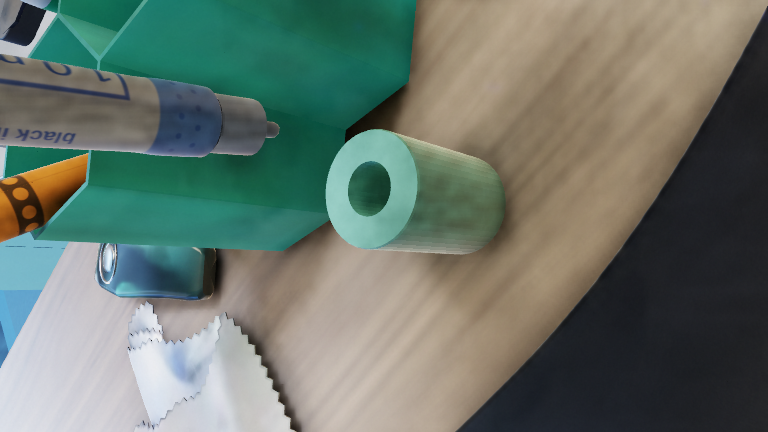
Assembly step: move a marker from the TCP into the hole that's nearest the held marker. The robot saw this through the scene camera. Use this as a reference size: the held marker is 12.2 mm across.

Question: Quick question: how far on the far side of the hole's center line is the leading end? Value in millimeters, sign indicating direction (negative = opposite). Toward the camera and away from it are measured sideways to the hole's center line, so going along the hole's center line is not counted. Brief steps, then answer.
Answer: Leading end at (277, 130), hole at (368, 188)
Gap along the axis ≈ 34.1 mm
Pushed straight in, it lands at (387, 157)
Its miss has a component of 11.9 px towards the camera
Scale that way ≈ 3.23 px/mm
Offset = 11.9 / 3.23 = 3.7 mm
=> -3.7

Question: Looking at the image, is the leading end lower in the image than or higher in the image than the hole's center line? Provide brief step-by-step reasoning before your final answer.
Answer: Leading end at (277, 130), hole at (368, 188)
Gap along the axis ≈ 34.1 mm
Pushed straight in, it lands at (387, 157)
Its miss has a component of 34.3 px up in the image
Scale that way ≈ 4.21 px/mm
Offset = 34.3 / 4.21 = 8.1 mm
=> higher

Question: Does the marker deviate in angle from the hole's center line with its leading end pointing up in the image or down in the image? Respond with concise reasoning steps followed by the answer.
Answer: Leading end at (277, 130)
30 mm back along its center line: (123, 113)
If it were straight, that would be at (129, 93)
The difference has a component of 20.4 px down in the image
At about 6.53 px/mm, that's 20.4 / 6.53 = 3.1 mm
Its tail end leans asin(3.1 / 30) = 6° that way, so its leading end points up in the image
=> up

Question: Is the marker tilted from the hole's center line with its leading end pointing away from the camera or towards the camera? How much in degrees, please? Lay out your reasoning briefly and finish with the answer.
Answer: If it were straight, the marker would be seen about 50° from end-on
It's seen about 52° from end-on
Its tail end leans 52 - 50 = 2° away from the camera, so its leading end points towards the camera
=> towards, 2 degrees
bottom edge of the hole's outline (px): (363, 216)
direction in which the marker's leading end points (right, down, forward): [0.67, -0.02, 0.74]
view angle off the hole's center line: 40 degrees
